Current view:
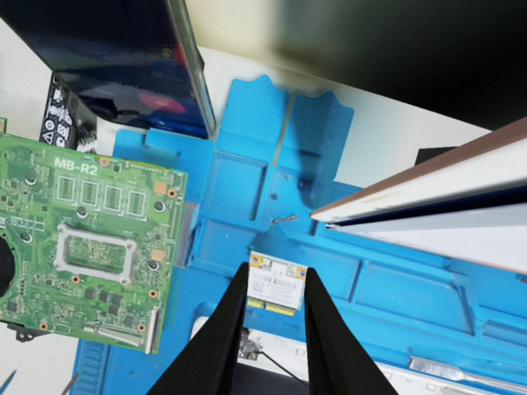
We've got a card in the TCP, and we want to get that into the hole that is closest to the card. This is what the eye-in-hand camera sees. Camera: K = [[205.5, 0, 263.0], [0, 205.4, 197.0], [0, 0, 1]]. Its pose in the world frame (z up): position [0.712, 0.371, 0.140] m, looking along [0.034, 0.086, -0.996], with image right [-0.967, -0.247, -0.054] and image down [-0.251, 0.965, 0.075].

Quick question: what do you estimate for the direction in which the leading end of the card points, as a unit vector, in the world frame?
[0.01, -0.07, -1.00]
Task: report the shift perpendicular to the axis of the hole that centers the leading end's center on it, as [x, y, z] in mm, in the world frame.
[-0.4, -2.1, 0.0]
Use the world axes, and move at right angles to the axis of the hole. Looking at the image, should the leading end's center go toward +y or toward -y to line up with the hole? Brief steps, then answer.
Move to the right ≈ 0.9 mm, along [-0.97, -0.26, 0.00]
Move further from the camera ≈ -2.0 mm, along [-0.26, 0.97, 0.00]
y: 0.9 × -0.26 + -2.0 × 0.97 = -2.2 mm
Final answer: -y
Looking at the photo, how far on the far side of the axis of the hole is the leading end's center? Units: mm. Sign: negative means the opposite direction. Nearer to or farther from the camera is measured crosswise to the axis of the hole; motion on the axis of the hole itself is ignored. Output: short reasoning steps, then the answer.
Leading end at (274, 282), hole at (276, 259)
Gap along the axis ≈ 27.0 mm
Pushed straight in, it lands at (274, 262)
Its miss has a component of 2.8 px further from the camera
Scale that way ≈ 1.45 px/mm
Offset = 2.8 / 1.45 = 1.9 mm
Final answer: 1.9
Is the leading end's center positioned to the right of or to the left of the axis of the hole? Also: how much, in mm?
0.9 mm left
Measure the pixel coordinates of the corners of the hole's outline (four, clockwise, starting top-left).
(203, 217), (362, 260), (349, 302), (193, 259)
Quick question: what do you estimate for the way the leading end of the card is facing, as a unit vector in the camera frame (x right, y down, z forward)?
[0.06, -0.14, 0.99]
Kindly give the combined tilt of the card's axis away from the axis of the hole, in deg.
4
